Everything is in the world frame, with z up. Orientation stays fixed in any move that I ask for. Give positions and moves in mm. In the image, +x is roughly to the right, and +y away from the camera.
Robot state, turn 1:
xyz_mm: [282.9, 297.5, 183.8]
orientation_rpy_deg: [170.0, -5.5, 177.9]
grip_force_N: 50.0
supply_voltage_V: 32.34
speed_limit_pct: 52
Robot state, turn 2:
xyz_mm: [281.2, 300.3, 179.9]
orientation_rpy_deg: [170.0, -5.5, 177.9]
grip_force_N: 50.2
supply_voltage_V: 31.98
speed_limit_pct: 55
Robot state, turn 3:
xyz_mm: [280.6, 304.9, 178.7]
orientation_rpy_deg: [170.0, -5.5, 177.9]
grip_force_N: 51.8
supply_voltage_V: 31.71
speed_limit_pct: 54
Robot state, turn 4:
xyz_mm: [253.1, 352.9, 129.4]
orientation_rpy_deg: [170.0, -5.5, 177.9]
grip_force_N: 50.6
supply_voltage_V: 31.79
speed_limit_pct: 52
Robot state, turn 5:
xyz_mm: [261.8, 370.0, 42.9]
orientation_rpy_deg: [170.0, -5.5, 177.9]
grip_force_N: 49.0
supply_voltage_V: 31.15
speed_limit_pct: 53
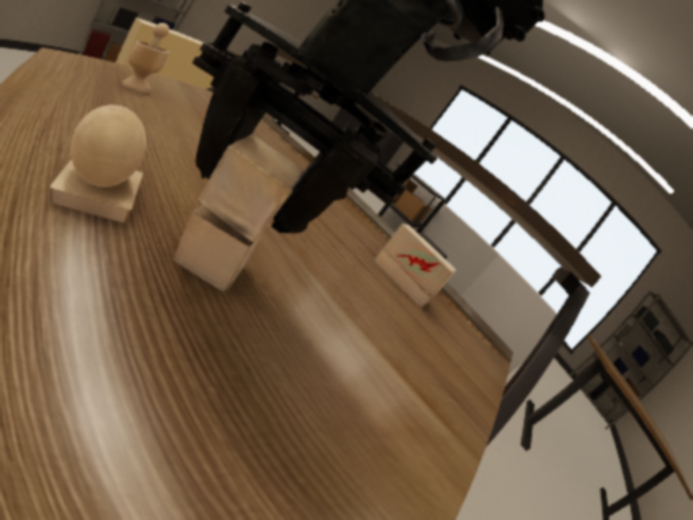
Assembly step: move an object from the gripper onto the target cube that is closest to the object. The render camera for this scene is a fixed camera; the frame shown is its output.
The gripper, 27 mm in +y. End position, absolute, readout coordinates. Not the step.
[261.8, 397.0, 42.9]
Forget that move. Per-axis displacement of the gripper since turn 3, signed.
[-18.8, 65.1, -135.8]
